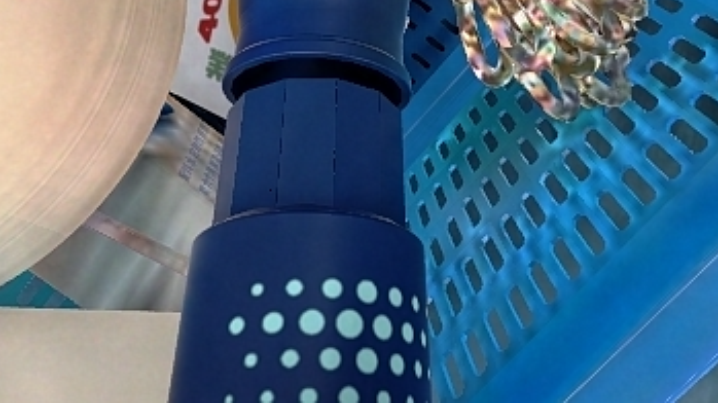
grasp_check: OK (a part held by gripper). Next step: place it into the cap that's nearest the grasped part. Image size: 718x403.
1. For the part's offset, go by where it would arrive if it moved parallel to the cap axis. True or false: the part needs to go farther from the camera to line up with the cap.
True

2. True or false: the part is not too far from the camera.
True

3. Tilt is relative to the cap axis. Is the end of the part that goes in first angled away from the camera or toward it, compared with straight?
away

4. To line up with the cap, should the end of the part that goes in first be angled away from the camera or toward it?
toward

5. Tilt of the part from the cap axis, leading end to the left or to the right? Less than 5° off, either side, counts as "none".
none

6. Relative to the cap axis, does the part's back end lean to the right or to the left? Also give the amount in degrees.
right, 1°

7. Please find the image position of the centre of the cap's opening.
[317, 95]

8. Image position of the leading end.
[316, 122]

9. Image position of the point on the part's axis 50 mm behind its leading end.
[304, 349]

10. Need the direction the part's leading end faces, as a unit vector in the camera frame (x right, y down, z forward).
[-0.02, -0.81, 0.58]

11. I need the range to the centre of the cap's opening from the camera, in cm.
16.9 cm

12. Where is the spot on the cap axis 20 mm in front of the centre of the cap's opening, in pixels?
[312, 172]

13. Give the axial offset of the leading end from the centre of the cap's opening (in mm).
9.1 mm

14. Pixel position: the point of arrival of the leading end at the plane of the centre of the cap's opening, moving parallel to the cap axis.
[318, 87]

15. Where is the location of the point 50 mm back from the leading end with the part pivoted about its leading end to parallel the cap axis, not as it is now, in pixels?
[301, 353]
